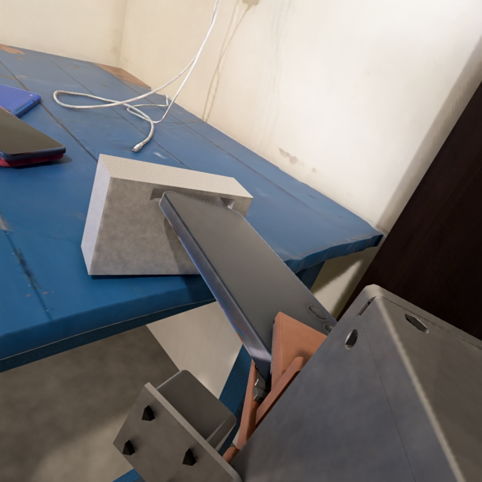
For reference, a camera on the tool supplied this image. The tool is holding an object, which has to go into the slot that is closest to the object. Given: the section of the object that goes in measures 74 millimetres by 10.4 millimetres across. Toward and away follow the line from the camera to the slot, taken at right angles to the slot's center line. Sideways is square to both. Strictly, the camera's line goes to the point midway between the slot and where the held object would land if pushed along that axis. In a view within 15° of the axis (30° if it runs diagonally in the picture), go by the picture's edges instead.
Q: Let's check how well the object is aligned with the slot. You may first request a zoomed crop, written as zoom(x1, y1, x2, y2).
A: zoom(120, 150, 310, 340)
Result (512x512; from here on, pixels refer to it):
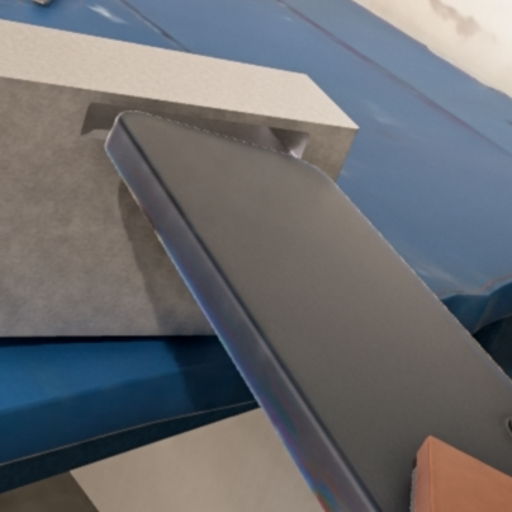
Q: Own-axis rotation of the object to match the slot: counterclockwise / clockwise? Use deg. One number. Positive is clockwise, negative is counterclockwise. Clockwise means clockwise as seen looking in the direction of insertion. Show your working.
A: Across its leading end, its midline runs from (205, 163) to (220, 133)
Matched to the slot, that would run from (208, 163) to (218, 133)
So it's rolled about 8° clockwise
=> -8
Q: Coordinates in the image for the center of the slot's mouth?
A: (202, 134)
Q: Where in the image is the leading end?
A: (213, 148)
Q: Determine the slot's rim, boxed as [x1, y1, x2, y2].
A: [79, 101, 310, 162]
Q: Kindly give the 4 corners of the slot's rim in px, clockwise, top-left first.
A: (89, 101), (310, 132), (298, 162), (79, 136)
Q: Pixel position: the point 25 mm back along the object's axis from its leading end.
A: (247, 192)
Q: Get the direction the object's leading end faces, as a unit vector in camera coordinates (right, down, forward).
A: [-0.46, -0.56, 0.69]
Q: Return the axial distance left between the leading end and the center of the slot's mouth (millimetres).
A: 9.0 mm
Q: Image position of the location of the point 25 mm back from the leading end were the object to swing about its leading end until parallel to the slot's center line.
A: (247, 193)
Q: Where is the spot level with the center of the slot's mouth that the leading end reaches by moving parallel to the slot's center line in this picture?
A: (202, 133)
